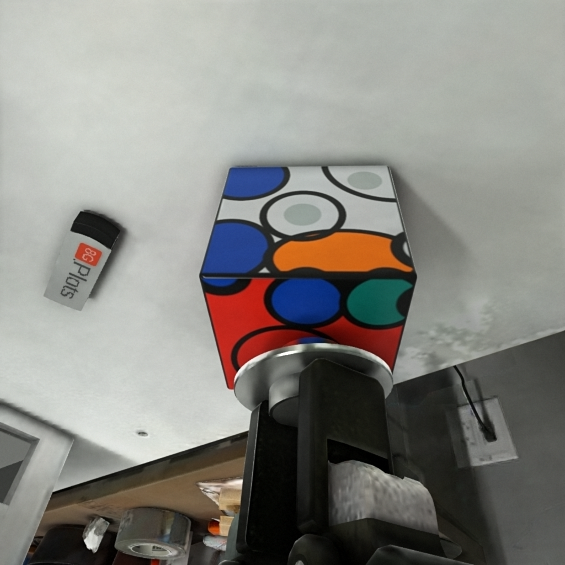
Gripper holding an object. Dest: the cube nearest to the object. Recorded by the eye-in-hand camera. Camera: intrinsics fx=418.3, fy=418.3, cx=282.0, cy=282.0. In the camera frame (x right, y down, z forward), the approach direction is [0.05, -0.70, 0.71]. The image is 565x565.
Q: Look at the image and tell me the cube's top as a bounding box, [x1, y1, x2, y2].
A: [196, 275, 419, 395]
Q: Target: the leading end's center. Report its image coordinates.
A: [310, 354]
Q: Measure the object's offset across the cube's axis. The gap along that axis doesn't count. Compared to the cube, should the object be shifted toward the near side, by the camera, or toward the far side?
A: Toward the near side, 1 mm.
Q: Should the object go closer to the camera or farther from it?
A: Closer
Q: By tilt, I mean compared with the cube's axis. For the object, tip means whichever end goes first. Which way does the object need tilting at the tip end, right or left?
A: Right
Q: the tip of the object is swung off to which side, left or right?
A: left
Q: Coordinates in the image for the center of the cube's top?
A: [306, 343]
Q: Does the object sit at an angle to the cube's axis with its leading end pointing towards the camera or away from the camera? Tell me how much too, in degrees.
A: 4.9° towards
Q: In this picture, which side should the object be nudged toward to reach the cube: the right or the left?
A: It should be nudged toward the left.
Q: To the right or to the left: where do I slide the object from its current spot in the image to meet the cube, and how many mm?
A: To the left, 1 mm
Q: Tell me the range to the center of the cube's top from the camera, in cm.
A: 12.8 cm
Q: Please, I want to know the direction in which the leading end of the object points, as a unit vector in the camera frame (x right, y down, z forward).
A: [-0.01, -0.76, 0.65]
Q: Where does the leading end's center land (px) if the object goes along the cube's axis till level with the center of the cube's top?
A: [310, 345]
